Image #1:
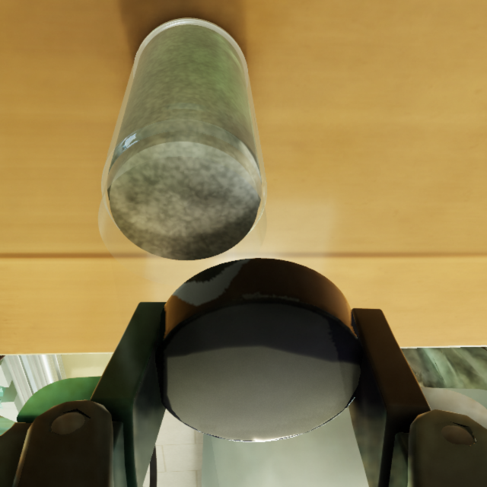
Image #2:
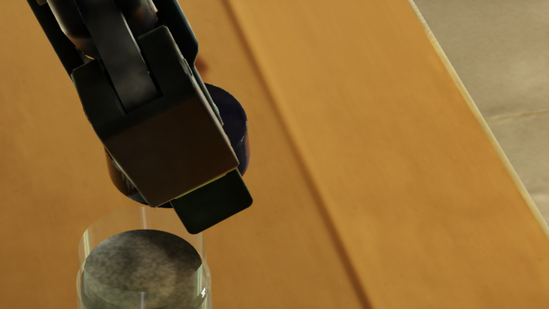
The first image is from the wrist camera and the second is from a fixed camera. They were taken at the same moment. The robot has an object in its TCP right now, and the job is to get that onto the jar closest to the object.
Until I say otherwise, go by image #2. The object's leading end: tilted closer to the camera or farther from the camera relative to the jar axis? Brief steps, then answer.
If it were straight, the object would be seen about 51° from end-on
It's seen about 48° from end-on
Its rear end leans 51 - 48 = 3° closer to the camera, so its leading end points farther from the camera
Final answer: farther

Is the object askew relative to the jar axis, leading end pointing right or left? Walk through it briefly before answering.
Leading end at x=179, y=157
10 mm back along its center line: x=175, y=133
If it were straight, that would be at x=178, y=132
The difference has a component of 3.5 px left
At about 3.29 px/mm, that's 3.5 / 3.29 = 1.1 mm
Its rear end leans asin(1.1 / 10) = 6° that way, so its leading end points right
Final answer: right

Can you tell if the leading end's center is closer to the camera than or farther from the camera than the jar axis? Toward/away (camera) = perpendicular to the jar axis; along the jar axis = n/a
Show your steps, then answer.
Image #2: leading end at x=179, y=157, jar at x=143, y=268
Image #1: leading end at x=256, y=335, jar at x=184, y=206
Let g be the gap along the axis, d the offset away from image #2's camera, and s the offset to the right in image #2
s ≈ 12.0 mm
In image #2 it looks 33.4 mm out along the axis: 0.74 g + 0.67 d - 0.01 s = 33.4
In image #1 it looks 17.6 mm across the axis (right is positive): 0.99 d - 0.14 s = 17.6
Solving: g = 27.7 mm, d = 19.5 mm
Final answer: farther
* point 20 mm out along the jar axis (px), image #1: x=182, y=262
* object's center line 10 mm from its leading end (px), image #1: x=258, y=369
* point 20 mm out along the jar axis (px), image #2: x=141, y=219
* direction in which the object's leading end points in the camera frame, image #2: [0.08, 0.73, 0.68]
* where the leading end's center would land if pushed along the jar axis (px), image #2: x=180, y=225
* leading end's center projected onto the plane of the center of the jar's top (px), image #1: x=247, y=253

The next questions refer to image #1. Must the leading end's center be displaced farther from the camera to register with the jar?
no

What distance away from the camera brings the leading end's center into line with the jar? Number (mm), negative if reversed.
-16.4
